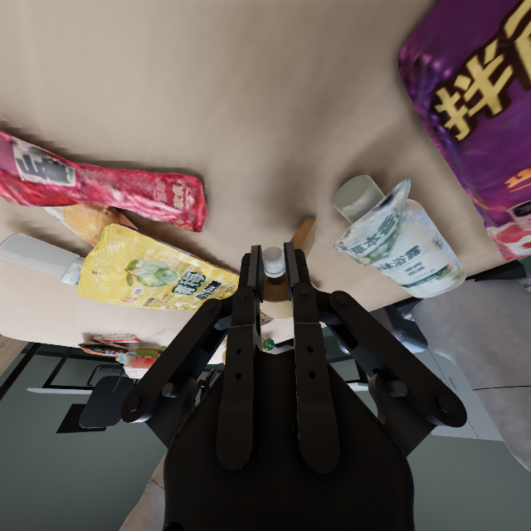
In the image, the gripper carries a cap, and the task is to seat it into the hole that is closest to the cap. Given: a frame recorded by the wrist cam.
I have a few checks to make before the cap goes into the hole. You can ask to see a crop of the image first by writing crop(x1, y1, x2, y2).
crop(240, 220, 340, 320)
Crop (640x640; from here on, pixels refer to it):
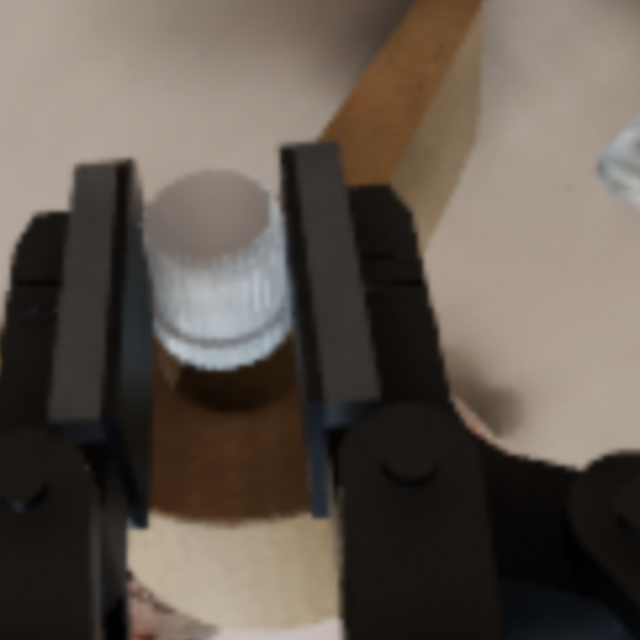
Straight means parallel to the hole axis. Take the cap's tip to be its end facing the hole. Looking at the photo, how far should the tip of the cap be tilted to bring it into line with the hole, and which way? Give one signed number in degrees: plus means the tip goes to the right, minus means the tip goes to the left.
4°
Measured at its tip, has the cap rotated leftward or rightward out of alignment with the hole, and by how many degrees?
Leftward, 4°
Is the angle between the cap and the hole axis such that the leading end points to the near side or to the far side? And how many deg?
2° to the near side
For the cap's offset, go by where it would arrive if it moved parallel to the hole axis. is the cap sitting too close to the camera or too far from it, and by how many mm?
too close to the camera, 6.2 mm
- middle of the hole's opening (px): [238, 345]
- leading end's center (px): [224, 314]
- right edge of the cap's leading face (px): [296, 301]
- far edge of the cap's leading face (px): [212, 261]
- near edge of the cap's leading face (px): [237, 371]
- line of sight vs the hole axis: 37°
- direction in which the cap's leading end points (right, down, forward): [0.12, 0.66, 0.74]
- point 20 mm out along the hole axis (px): [217, 252]
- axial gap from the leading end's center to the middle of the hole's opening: 15.3 mm
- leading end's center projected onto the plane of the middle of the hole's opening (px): [240, 383]
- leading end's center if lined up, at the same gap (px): [222, 276]
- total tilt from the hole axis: 4°
